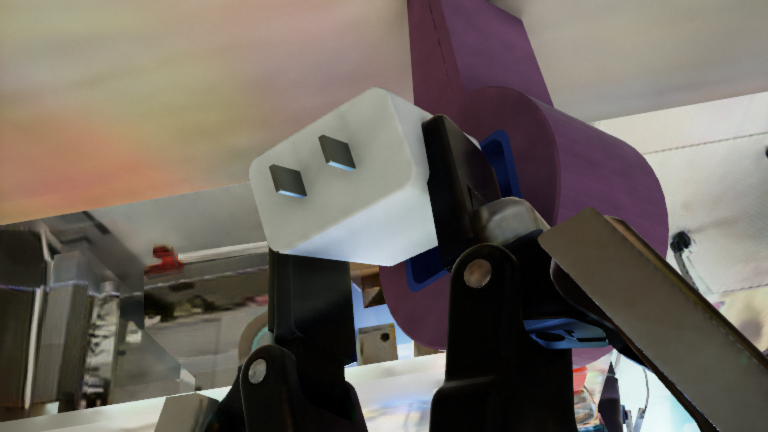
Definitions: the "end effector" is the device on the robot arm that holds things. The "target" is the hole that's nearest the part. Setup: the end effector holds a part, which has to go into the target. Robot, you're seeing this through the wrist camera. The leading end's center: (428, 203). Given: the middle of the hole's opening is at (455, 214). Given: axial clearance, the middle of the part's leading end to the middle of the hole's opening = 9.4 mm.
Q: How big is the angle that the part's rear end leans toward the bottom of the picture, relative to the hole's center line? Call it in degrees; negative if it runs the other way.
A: 0
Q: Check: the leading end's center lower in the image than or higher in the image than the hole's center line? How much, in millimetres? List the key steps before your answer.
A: Leading end at (428, 203), hole at (455, 214)
Gap along the axis ≈ 9.4 mm
Pushed straight in, it lands at (455, 212)
Its miss has a component of 1.5 px toward the top of the picture
Scale that way ≈ 3.69 px/mm
Offset = 1.5 / 3.69 = 0.4 mm
Answer: 0.4 mm higher
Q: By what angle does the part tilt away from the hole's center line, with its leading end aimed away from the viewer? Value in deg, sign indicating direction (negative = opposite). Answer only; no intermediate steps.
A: 27
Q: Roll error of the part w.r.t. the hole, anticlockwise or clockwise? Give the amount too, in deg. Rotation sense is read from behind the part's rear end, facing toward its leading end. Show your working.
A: Across its leading end, its midline runs from (414, 164) to (443, 244)
Matched to the hole, that would run from (415, 164) to (442, 244)
So it's rolled about 1° anticlockwise
Answer: 1 degree anticlockwise
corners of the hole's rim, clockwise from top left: (404, 208), (499, 132), (518, 222), (413, 290)
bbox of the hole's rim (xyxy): [404, 132, 518, 290]
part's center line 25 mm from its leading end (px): (381, 189)
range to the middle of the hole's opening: 19.7 cm
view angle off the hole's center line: 52 degrees
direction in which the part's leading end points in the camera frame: [0.50, 0.12, 0.86]
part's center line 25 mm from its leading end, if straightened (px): (349, 178)
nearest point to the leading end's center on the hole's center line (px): (428, 205)
